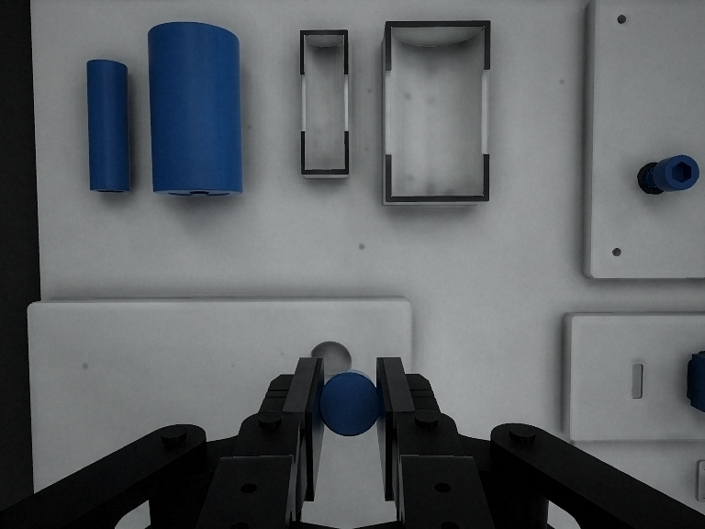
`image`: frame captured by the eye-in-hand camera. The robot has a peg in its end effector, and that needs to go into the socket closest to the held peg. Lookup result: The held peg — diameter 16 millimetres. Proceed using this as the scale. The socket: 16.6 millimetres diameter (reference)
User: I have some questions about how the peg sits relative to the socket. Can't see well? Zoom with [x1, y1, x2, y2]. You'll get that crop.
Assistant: [240, 269, 500, 529]
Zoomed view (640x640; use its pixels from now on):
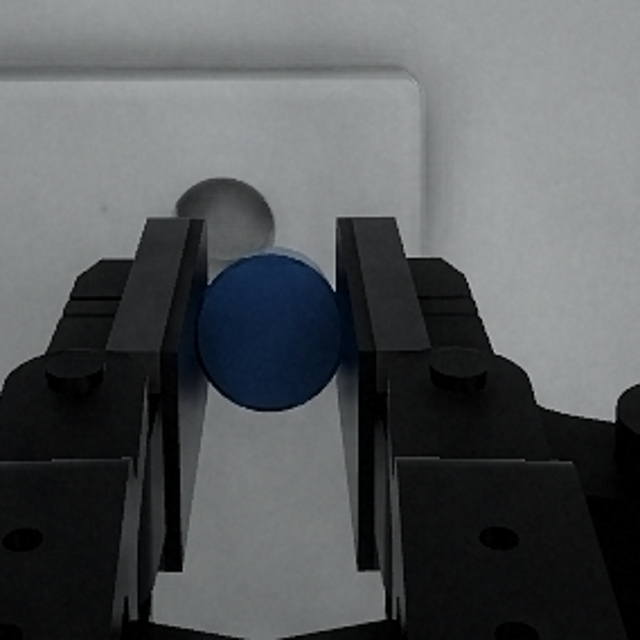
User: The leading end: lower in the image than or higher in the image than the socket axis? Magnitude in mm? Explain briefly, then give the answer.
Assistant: Leading end at (276, 305), socket at (221, 230)
Gap along the axis ≈ 24.8 mm
Pushed straight in, it lands at (277, 259)
Its miss has a component of 29.2 px down in the image
Scale that way ≈ 6.22 px/mm
Offset = 29.2 / 6.22 = 4.7 mm
Final answer: Lower, 4.7 mm
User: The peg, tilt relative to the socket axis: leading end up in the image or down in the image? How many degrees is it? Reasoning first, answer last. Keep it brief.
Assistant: Leading end at (276, 305)
30 mm back along its center line: (272, 319)
If it were straight, that would be at (274, 379)
The difference has a component of 57.2 px up in the image
At about 8.34 px/mm, that's 57.2 / 8.34 = 6.9 mm
Its back end leans asin(6.9 / 30) = 13° that way, so its leading end points down in the image
Final answer: Down, 13°
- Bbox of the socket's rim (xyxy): [169, 178, 274, 282]
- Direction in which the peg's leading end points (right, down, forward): [0.01, 0.18, 0.98]
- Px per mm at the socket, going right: 6.3
